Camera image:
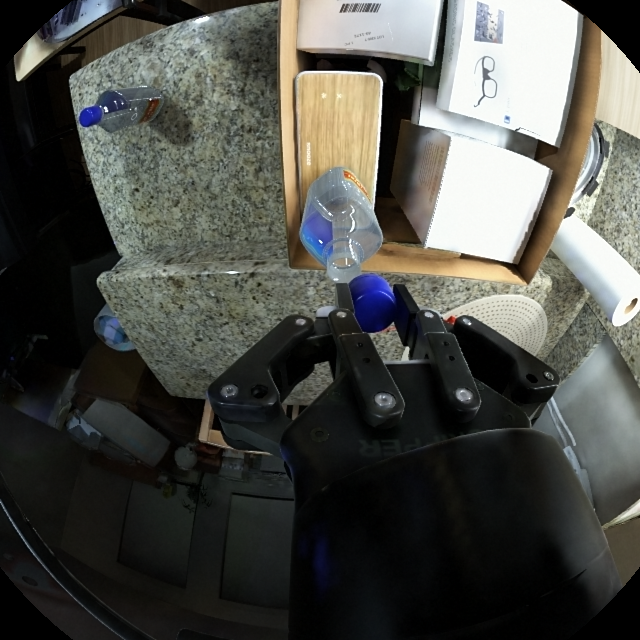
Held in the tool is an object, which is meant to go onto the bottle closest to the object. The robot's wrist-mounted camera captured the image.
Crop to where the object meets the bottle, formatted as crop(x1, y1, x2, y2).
crop(310, 200, 440, 330)
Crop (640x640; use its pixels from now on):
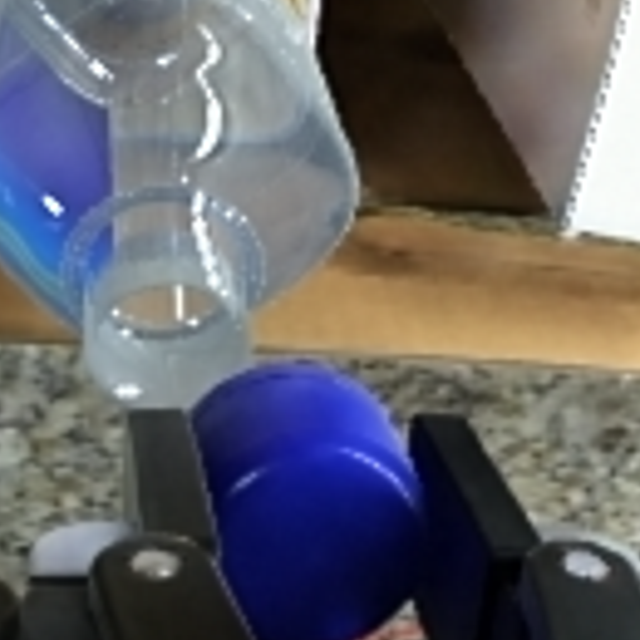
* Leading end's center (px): x=283, y=471
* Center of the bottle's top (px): x=168, y=348
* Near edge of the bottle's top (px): x=157, y=276
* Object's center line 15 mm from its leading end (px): x=302, y=529
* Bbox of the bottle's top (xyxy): [83, 276, 254, 416]
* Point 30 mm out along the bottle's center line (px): x=177, y=479
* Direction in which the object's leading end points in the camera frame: [-0.01, -0.53, 0.85]
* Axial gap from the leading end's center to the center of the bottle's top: 32.1 mm
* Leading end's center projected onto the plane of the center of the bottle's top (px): x=260, y=330

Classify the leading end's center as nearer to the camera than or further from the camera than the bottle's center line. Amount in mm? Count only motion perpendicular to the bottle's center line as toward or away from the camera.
1.3 mm nearer

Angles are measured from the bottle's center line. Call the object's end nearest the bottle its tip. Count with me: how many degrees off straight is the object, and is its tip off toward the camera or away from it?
12 degrees, away from the camera.

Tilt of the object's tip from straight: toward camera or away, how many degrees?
Away, 12°

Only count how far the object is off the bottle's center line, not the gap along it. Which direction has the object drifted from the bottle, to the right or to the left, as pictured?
It has drifted to the right.

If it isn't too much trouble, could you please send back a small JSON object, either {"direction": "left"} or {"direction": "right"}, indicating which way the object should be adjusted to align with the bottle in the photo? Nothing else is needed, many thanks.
{"direction": "left"}
